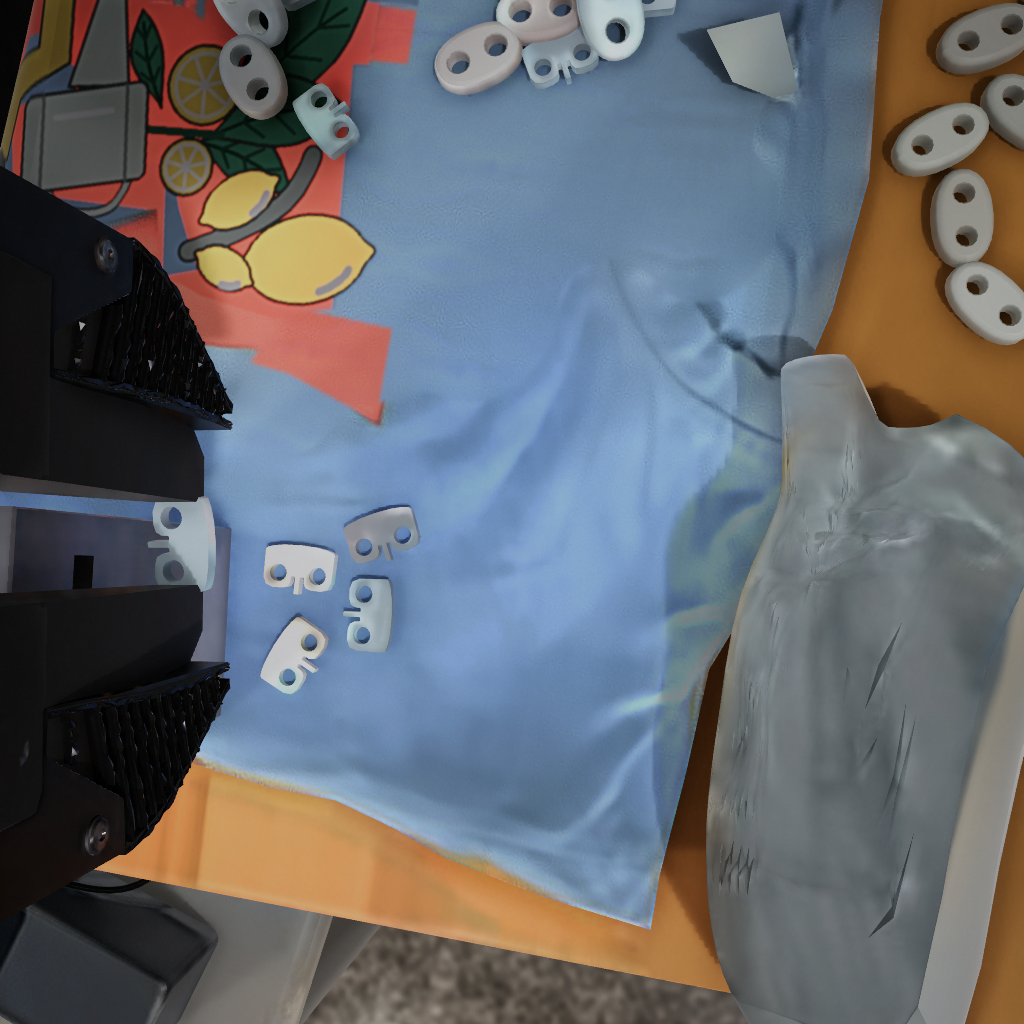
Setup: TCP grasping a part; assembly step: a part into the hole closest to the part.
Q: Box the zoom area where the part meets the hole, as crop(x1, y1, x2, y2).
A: crop(0, 350, 440, 790)
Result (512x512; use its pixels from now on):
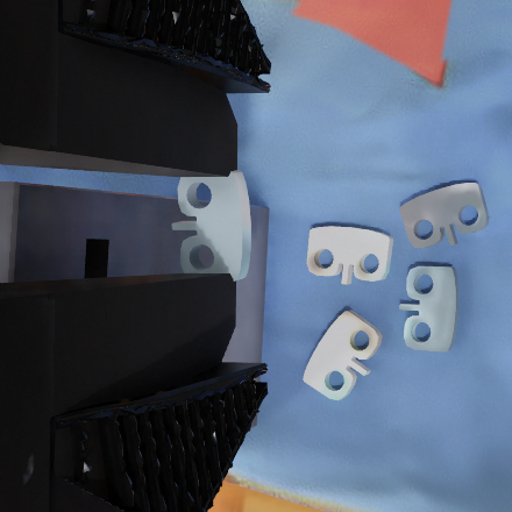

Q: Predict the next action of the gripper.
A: Turn the part 8° clockwise, as seen from its rear end. Move the part 14 mm down in the image and 3 mm towards the camera. Then push it straight in.

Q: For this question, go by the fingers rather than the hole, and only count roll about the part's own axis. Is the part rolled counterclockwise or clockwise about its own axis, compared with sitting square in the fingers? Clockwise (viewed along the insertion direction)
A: counterclockwise
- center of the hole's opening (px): (94, 304)
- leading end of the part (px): (176, 225)
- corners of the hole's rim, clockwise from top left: (86, 238), (109, 239), (101, 368), (78, 372)
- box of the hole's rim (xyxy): [78, 238, 109, 372]
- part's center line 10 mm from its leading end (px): (233, 225)
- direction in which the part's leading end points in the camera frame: [-0.99, 0.00, 0.16]

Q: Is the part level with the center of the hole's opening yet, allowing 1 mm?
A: no
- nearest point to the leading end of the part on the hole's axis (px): (162, 307)
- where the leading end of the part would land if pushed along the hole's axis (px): (110, 222)
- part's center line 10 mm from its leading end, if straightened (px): (234, 227)
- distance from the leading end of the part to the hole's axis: 14 mm
